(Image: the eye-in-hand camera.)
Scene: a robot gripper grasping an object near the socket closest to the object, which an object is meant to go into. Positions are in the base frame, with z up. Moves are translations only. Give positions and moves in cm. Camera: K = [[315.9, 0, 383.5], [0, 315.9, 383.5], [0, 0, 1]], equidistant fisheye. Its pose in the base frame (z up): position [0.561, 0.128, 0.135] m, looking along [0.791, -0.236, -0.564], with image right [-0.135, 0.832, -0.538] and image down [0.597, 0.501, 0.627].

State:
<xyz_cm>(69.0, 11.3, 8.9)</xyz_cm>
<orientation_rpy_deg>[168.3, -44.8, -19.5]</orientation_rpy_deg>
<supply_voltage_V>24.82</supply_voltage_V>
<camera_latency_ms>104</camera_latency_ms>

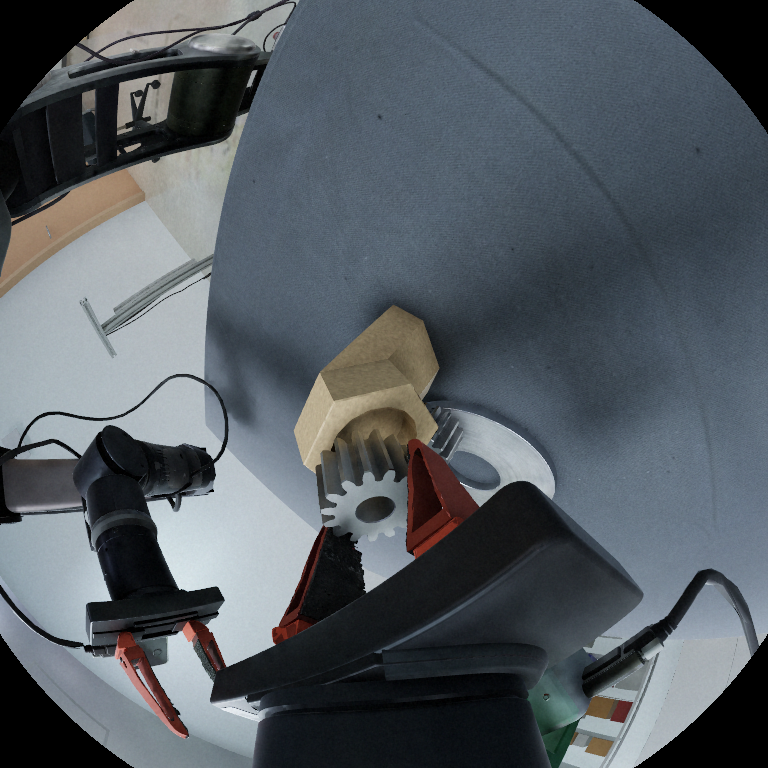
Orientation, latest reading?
[168.3, -44.8, -19.5]
